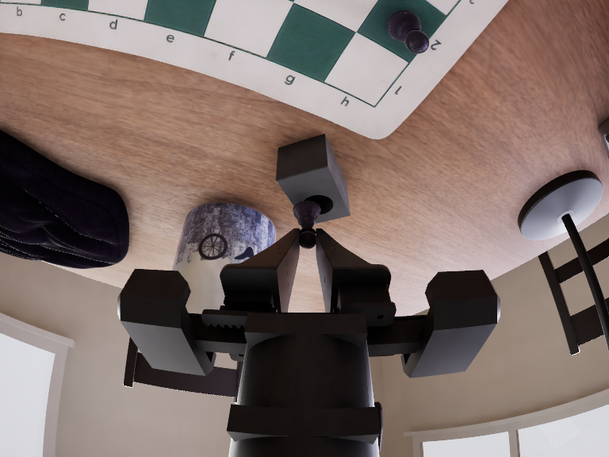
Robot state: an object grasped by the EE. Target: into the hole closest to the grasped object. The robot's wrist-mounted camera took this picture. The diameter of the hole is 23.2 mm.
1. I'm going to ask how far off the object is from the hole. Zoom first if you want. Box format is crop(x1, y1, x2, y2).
crop(260, 170, 360, 270)
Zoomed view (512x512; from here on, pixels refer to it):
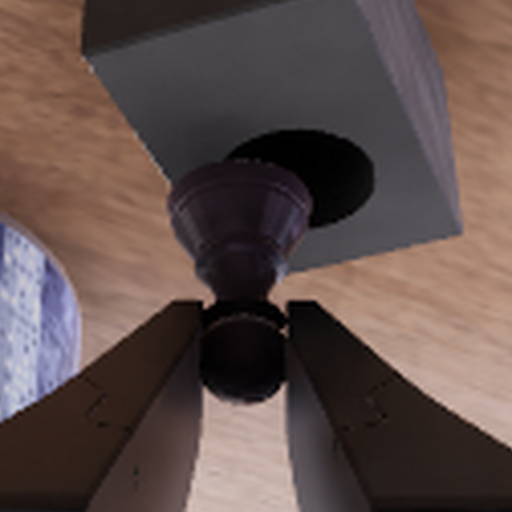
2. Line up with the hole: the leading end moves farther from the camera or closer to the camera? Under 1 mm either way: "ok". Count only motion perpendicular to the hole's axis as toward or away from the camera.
Farther
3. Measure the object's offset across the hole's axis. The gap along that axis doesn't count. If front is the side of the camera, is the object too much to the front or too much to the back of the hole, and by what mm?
Too much to the front, 4.4 mm.
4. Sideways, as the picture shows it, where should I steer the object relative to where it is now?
Further right
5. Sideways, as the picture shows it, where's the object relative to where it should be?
Too far left
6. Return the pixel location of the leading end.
[238, 204]
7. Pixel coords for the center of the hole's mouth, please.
[295, 181]
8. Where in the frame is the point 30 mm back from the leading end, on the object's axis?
[244, 388]
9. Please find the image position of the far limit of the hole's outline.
[296, 230]
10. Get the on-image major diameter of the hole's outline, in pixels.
161 px
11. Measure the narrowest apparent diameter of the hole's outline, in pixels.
100 px
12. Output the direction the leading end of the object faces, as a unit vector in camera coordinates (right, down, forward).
[-0.02, -0.82, 0.57]
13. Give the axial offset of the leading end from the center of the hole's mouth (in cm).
0.71 cm
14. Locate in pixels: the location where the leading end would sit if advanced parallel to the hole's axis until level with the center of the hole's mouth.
[238, 164]
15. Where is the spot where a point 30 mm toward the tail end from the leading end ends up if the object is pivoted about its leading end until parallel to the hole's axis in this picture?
[242, 389]
